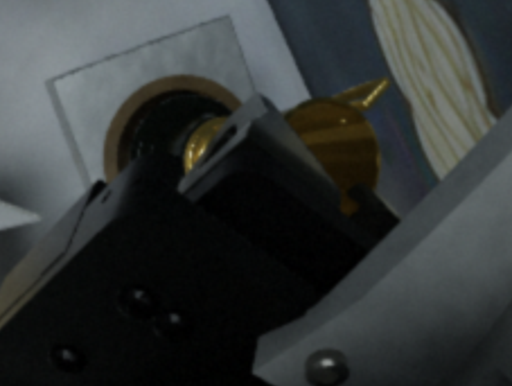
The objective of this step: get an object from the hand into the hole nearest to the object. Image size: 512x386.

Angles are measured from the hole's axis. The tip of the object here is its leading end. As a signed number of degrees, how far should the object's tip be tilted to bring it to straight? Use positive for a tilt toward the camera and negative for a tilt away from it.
-1.5°
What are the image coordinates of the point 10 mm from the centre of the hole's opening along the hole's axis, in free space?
(191, 159)
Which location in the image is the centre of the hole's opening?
(184, 157)
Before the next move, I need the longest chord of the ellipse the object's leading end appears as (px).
132 px
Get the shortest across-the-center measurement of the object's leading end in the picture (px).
122 px
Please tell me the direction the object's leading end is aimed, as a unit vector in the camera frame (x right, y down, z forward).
[-0.49, 0.07, 0.87]
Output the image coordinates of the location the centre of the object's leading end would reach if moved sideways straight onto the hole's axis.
(192, 160)
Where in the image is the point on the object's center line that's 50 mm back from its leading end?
(250, 161)
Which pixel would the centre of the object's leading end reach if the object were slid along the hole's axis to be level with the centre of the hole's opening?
(183, 158)
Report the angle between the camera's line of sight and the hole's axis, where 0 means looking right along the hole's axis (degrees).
17.1 degrees
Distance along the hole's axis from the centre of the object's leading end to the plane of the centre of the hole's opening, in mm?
Can't tell exactly at this size: about 0 to 15 mm. A closer look would settle it.
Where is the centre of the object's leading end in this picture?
(192, 160)
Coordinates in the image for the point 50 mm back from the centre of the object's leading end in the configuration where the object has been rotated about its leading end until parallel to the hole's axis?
(241, 175)
